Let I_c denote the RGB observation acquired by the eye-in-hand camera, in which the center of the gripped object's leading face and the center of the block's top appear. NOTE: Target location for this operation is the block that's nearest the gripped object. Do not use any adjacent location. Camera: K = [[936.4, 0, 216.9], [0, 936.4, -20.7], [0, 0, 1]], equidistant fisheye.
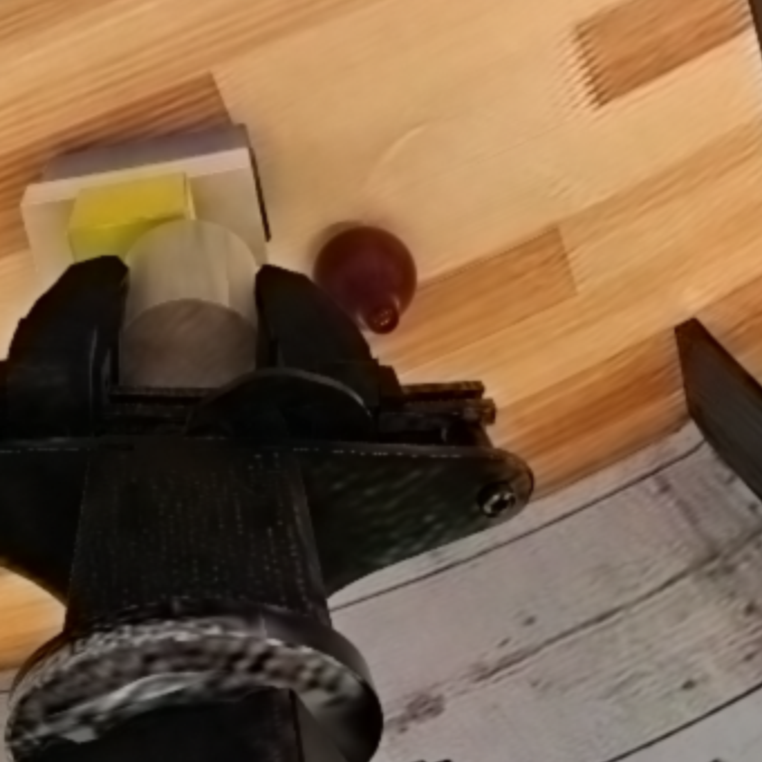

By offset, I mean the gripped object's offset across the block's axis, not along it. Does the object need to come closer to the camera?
No.
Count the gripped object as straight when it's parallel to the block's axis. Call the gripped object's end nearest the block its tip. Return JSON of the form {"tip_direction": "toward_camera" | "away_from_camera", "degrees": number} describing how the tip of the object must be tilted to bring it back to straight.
{"tip_direction": "away_from_camera", "degrees": 9.5}
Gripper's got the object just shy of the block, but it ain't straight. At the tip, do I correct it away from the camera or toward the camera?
Away
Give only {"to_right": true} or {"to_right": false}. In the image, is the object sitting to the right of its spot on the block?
{"to_right": true}
